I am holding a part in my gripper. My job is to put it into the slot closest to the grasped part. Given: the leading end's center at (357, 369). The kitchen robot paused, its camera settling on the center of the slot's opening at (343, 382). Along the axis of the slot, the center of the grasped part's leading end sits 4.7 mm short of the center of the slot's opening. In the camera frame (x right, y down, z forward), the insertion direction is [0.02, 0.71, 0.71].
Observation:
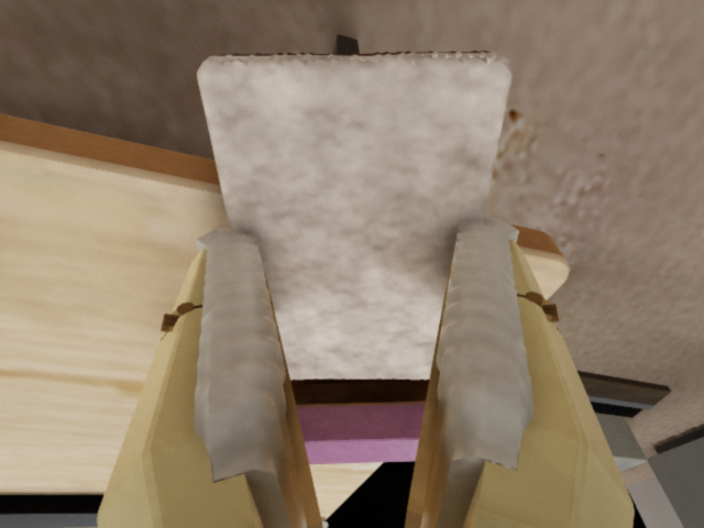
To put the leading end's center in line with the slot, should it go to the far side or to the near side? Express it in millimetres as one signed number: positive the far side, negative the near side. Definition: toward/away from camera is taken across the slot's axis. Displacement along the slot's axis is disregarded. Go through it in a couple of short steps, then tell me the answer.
Leading end at (357, 369), slot at (343, 382)
Gap along the axis ≈ 4.7 mm
Pushed straight in, it lands at (357, 375)
Its miss has a component of 6.8 px to the far side
Scale that way ≈ 2.37 px/mm
Offset = 6.8 / 2.37 = 2.9 mm
Answer: -2.9
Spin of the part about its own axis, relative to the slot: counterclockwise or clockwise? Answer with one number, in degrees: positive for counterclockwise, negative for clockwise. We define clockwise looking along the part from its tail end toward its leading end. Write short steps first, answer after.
Across its leading end, its midline runs from (268, 370) to (446, 368)
Matched to the slot, that would run from (268, 371) to (446, 366)
So it's rolled about 1° clockwise
Answer: -1
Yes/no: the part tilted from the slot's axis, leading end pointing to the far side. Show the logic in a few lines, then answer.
If it were straight, the part would be seen about 29° from end-on
It's seen about 41° from end-on
Its tail end leans 41 - 29 = 12° to the far side, so its leading end points to the near side
Answer: No
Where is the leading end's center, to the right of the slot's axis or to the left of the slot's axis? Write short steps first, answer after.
Leading end at (357, 369), slot at (343, 382)
Gap along the axis ≈ 4.7 mm
Pushed straight in, it lands at (357, 375)
Its miss has a component of 15.1 px right
Scale that way ≈ 2.56 px/mm
Offset = 15.1 / 2.56 = 5.9 mm
Answer: Right
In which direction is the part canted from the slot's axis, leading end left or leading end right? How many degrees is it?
Left, 1 degree
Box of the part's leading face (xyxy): [265, 355, 450, 384]
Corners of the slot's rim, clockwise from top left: (251, 366), (434, 360), (442, 400), (244, 406)
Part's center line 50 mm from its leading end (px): (355, 258)
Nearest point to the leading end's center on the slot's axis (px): (342, 376)
